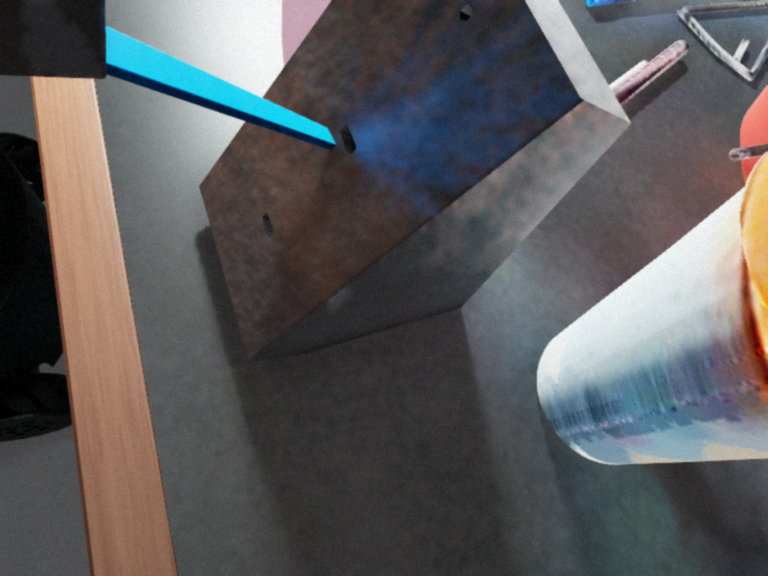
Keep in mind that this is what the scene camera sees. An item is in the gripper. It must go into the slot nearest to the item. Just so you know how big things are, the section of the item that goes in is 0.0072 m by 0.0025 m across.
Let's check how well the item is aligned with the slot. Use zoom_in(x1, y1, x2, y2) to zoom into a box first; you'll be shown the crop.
zoom_in(220, 40, 400, 220)
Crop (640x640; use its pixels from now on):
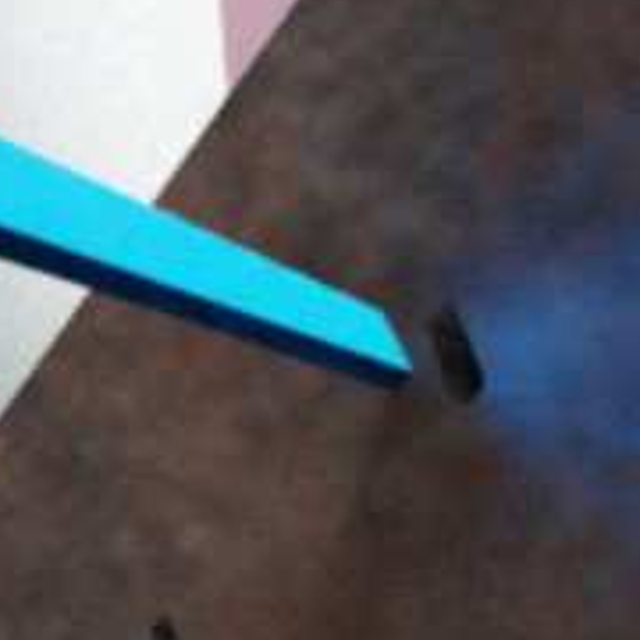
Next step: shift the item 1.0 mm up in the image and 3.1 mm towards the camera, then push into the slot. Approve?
No. Swing the item's back end 7 degrees down in the image and 7 degrees away from the camera, pivoting on its leading end. Then make that move, and guide it straight in.
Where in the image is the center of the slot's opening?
[454, 354]
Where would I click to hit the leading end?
[392, 354]
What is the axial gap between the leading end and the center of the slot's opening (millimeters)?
3.4
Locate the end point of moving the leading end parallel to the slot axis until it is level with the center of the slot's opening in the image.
[426, 361]
